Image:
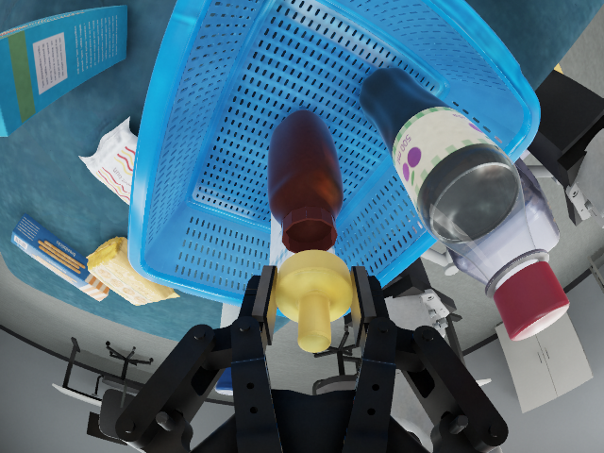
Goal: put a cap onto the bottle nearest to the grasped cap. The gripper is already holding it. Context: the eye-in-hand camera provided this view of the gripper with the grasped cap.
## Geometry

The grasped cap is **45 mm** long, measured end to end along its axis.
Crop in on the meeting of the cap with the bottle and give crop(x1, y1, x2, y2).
crop(200, 190, 420, 410)
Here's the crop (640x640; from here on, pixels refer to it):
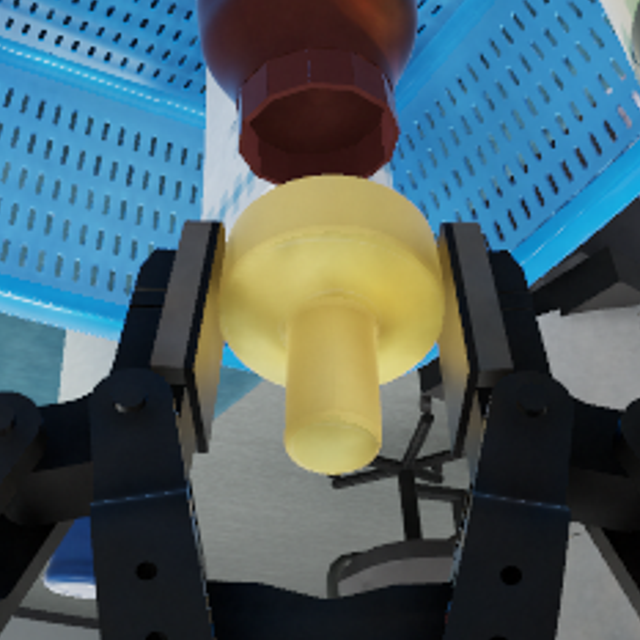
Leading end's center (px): (330, 261)
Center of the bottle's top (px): (319, 141)
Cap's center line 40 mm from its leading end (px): (332, 426)
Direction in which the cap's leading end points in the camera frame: [0.02, -0.49, 0.87]
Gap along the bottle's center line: 29.6 mm
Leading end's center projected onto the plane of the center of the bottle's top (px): (320, 147)
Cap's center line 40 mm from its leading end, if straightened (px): (348, 459)
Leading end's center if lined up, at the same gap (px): (329, 256)

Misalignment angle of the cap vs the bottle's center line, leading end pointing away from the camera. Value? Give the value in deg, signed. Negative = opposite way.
16

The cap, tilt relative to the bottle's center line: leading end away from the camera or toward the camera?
Away

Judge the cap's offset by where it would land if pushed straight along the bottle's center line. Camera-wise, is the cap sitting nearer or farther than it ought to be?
farther

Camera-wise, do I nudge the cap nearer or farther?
nearer

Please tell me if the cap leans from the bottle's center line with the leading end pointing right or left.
Right
